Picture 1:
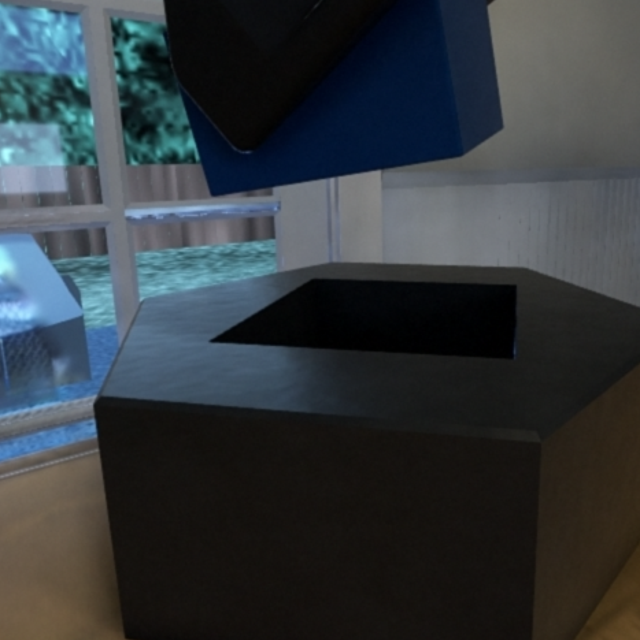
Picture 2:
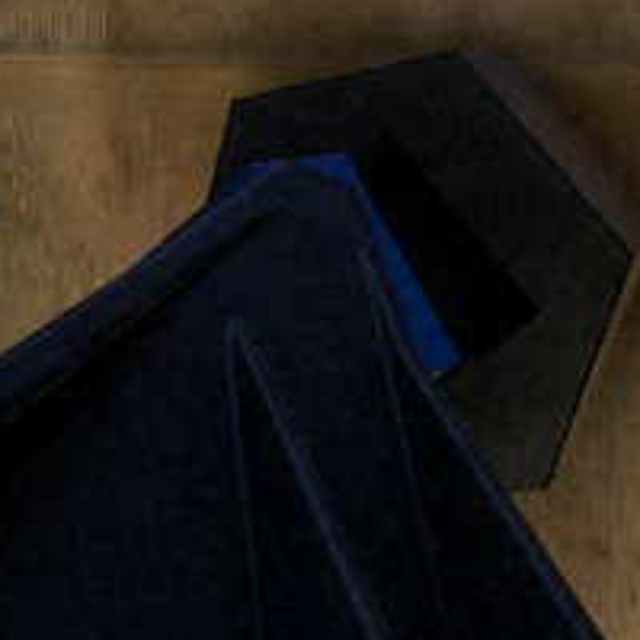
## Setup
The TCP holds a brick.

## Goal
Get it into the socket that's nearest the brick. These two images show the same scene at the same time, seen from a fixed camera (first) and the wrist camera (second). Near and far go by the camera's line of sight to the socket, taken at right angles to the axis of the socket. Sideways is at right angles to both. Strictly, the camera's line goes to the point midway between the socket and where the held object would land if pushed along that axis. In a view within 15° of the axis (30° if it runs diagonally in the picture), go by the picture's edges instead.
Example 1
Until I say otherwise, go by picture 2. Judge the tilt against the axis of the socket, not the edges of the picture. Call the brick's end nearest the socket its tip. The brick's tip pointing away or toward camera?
toward
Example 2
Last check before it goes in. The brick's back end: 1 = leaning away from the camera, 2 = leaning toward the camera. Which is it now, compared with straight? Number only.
1
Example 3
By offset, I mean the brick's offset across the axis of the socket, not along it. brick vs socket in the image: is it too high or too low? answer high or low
high
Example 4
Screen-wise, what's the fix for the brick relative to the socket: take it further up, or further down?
Take it further down on the screen.
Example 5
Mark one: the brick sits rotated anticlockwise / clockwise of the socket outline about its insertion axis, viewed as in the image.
clockwise
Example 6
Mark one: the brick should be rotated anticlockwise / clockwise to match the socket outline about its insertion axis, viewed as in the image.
anticlockwise
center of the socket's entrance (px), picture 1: (389, 308)
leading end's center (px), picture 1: (374, 159)
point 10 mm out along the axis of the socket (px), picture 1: (388, 240)
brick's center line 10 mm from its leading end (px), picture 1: (359, 84)
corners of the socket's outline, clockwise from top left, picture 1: (206, 342), (313, 277), (517, 284), (516, 360)
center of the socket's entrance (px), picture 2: (382, 289)
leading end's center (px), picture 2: (322, 308)
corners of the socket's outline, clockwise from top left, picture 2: (241, 269), (389, 129), (540, 312), (376, 440)
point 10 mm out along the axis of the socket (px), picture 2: (357, 305)
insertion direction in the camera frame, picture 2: [0.39, -0.15, 0.91]
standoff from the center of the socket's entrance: 21.2 mm
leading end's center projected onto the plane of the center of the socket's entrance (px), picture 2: (379, 274)
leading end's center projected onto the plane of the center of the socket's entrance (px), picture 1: (377, 305)
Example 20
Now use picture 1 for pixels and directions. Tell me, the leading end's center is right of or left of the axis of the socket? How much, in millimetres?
1.7 mm left
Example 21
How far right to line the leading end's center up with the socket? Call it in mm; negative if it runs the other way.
1.7
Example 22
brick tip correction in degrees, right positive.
-11
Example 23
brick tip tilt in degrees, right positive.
11
